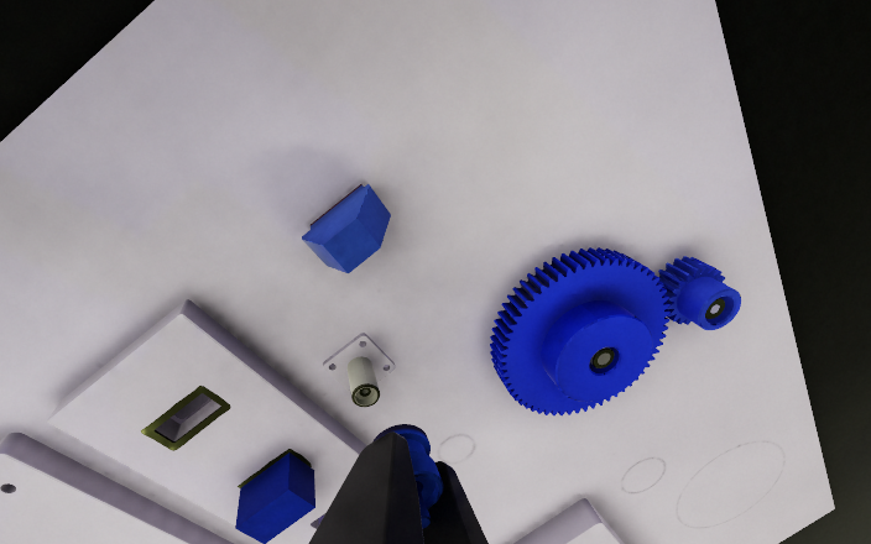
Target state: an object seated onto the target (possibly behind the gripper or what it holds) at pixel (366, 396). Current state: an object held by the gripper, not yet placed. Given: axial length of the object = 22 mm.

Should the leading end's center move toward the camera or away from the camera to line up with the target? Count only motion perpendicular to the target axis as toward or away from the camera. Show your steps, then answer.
Leading end at (398, 445), target at (366, 396)
Gap along the axis ≈ 25.6 mm
Pushed straight on, it lands at (382, 382)
Its miss has a component of 9.3 px toward the camera
Scale that way ≈ 2.7 px/mm
Offset = 9.3 / 2.7 = 3.4 mm
=> away

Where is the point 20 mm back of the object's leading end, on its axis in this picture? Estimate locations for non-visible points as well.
(420, 514)

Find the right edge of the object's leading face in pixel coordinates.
(427, 437)

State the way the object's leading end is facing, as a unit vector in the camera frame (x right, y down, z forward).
[-0.25, -0.46, 0.85]

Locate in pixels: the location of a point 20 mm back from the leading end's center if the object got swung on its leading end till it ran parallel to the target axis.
(417, 514)
